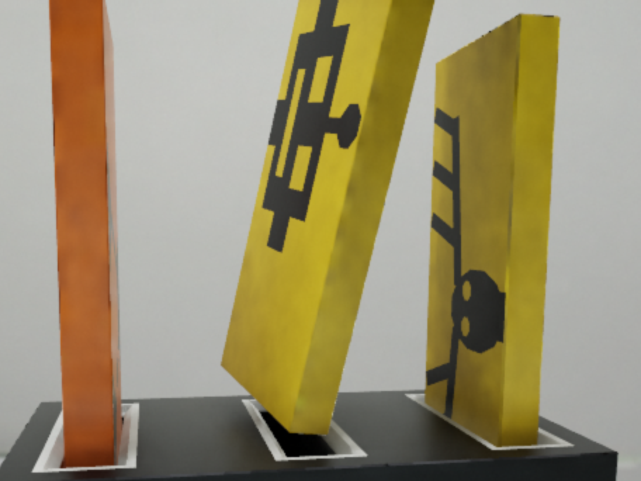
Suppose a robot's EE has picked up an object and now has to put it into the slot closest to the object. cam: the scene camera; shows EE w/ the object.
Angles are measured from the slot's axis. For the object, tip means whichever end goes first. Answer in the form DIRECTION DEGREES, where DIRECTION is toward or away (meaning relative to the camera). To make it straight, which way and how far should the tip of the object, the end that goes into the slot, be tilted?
toward 4
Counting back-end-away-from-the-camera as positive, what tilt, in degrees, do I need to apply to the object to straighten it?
4 degrees
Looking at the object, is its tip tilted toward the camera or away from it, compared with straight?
away
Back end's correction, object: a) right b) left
b
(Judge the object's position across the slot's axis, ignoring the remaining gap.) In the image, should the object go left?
No
